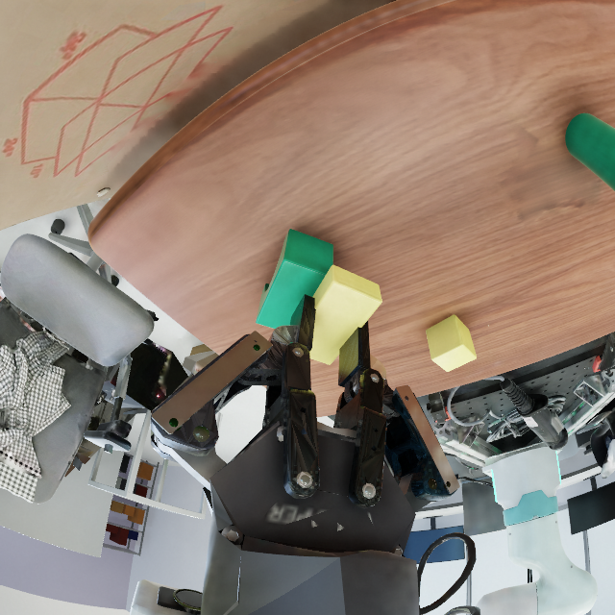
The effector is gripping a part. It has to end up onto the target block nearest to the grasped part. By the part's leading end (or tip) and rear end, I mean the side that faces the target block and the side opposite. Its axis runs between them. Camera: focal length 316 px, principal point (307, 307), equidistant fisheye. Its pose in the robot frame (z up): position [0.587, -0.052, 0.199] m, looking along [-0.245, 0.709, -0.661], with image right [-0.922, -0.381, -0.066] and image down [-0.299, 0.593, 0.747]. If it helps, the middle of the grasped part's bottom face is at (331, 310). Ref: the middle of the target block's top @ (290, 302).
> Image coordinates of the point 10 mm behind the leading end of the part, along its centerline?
(330, 323)
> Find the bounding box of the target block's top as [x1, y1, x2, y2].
[254, 259, 334, 335]
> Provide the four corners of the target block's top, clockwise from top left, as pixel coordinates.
(283, 259), (334, 277), (295, 335), (254, 323)
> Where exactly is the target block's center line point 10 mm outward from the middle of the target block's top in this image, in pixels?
(288, 315)
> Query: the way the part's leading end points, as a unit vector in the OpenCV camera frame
[0.09, -0.67, 0.74]
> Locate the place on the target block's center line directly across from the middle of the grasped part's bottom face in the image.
(289, 309)
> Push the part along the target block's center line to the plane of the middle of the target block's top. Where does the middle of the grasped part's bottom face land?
(331, 304)
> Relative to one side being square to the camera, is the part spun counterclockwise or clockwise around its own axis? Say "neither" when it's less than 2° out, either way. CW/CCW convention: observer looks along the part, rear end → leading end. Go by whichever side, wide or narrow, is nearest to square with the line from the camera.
clockwise
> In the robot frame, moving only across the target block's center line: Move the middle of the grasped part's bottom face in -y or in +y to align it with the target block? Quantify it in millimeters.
+y, 10 mm
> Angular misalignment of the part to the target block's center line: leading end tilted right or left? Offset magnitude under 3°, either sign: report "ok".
ok
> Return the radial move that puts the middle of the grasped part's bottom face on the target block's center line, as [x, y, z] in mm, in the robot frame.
[22.6, 9.7, 0.0]
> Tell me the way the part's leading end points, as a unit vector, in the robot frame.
[-0.06, 0.09, -0.99]
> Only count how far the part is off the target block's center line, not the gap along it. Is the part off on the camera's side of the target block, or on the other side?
the camera's side
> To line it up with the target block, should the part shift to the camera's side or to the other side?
the other side
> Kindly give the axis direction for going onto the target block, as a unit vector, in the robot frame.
[0.00, 0.00, -1.00]
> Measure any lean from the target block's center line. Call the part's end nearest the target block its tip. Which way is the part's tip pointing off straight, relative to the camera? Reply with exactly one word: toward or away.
away
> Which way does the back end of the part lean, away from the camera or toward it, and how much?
Toward the camera, 6 degrees.
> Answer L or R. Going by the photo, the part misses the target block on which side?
R
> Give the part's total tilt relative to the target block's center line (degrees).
6°
